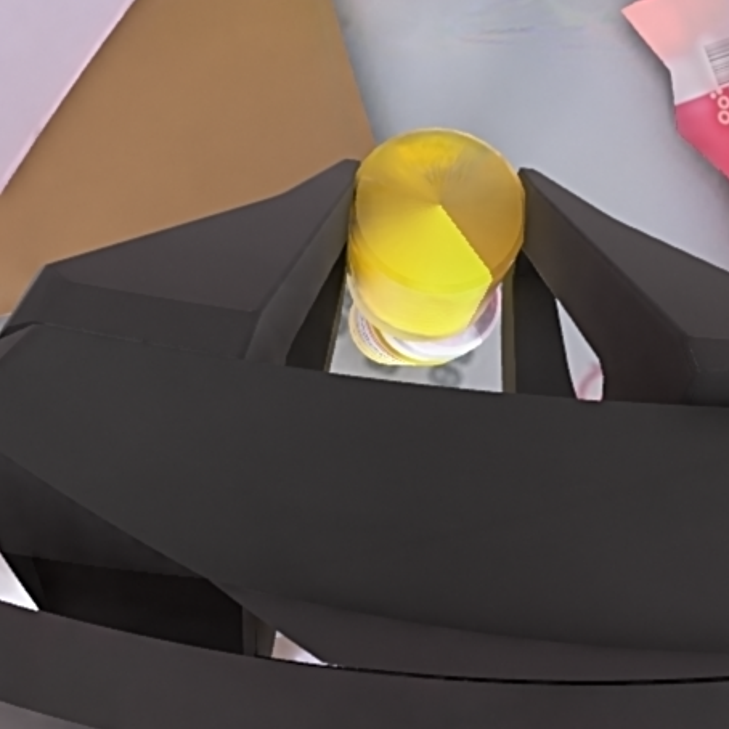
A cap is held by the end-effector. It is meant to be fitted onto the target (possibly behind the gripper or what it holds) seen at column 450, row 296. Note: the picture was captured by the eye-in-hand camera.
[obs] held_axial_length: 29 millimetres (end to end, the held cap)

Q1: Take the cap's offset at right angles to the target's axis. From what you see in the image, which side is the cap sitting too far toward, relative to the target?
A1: The left
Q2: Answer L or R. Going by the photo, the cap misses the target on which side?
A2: L
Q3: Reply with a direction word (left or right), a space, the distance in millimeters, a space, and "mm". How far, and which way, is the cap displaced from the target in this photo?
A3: left 6 mm
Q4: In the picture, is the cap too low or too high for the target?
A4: It's too high in the picture.
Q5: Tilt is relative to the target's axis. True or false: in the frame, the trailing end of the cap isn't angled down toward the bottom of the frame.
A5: True
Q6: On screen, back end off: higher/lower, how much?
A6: Higher, 12°
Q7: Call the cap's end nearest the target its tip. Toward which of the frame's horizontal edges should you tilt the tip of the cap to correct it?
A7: Toward the top edge
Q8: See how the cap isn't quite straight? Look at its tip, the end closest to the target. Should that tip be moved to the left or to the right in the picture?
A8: Left
